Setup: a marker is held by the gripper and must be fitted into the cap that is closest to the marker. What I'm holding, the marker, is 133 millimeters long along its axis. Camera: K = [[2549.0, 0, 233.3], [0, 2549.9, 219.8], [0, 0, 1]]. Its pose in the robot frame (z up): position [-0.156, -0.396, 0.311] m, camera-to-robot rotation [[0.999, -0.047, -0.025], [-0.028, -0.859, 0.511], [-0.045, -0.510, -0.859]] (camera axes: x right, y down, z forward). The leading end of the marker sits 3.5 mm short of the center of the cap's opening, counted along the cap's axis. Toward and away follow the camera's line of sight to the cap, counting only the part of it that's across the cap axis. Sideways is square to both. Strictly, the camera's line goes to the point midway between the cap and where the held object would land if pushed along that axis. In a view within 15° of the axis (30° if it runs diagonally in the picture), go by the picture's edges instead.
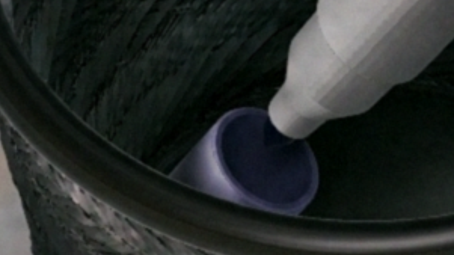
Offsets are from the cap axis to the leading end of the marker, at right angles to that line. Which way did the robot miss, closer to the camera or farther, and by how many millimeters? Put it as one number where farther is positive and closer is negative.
-1.2 mm
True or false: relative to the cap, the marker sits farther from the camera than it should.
False
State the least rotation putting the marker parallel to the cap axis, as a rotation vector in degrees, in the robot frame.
[-1, 1, 0]
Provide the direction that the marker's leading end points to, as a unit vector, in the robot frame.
[-0.51, -0.03, -0.86]
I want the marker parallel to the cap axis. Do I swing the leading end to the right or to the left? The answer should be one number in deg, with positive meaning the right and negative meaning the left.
0
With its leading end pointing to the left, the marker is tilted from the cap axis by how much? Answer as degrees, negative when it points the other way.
0
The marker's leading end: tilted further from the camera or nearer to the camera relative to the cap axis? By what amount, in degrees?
1° further
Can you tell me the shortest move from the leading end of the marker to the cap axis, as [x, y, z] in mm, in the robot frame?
[1.6, 0.1, -1.0]
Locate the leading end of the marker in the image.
(268, 141)
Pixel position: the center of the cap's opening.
(266, 158)
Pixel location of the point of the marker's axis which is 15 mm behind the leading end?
(326, 79)
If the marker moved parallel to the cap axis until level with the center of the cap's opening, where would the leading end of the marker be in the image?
(254, 155)
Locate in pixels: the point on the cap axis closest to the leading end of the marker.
(280, 144)
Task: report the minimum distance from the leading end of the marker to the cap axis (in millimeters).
1.8
